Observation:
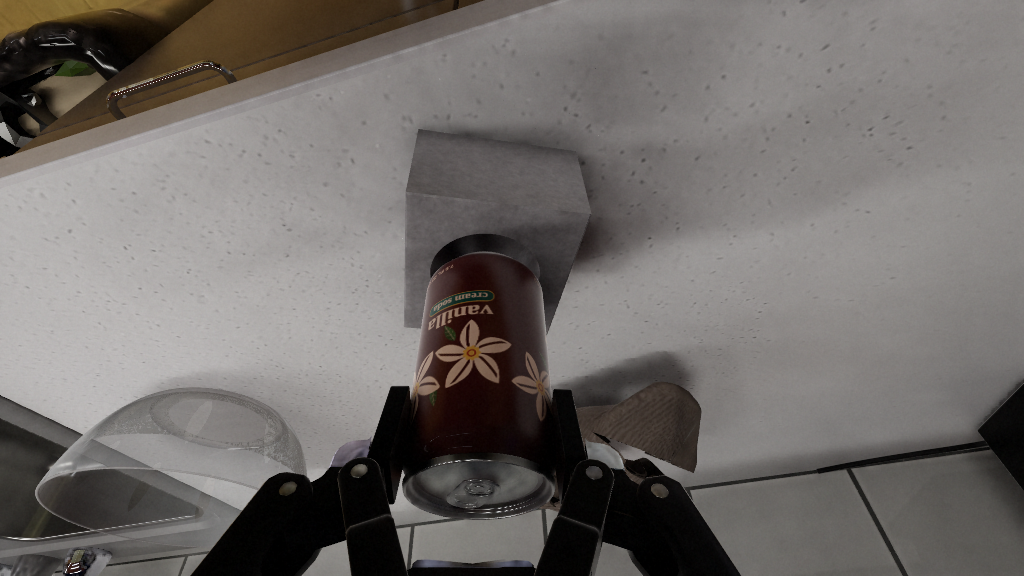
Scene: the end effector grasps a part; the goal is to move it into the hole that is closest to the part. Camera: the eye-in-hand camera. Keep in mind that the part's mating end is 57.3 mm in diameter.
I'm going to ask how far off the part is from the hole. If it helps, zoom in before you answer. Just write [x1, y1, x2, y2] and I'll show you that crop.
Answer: [250, 70, 730, 550]
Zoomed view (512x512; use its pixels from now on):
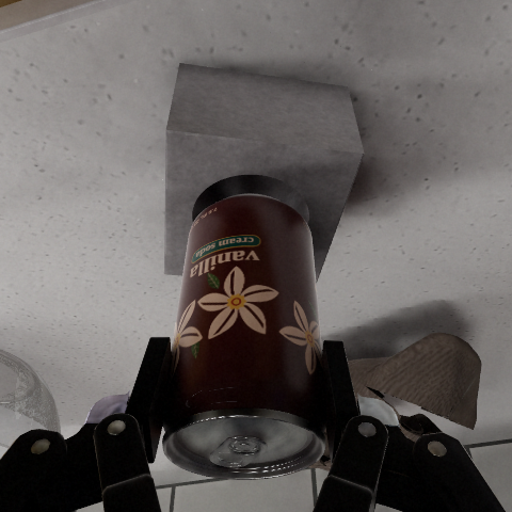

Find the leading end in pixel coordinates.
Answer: (251, 229)

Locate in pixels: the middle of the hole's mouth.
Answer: (251, 219)

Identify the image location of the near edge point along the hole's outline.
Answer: (251, 174)

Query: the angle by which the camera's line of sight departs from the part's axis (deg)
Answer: 45

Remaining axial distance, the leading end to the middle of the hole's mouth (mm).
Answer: 11.2 mm

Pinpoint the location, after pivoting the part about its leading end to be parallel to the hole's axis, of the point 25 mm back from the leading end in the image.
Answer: (251, 269)

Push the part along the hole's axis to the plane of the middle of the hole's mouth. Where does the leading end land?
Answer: (251, 213)

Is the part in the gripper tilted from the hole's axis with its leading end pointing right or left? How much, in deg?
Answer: 1 degree right

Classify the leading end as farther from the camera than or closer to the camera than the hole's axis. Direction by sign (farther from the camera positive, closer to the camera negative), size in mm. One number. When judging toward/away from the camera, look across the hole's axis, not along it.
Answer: -4.4

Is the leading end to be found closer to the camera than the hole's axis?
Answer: Yes
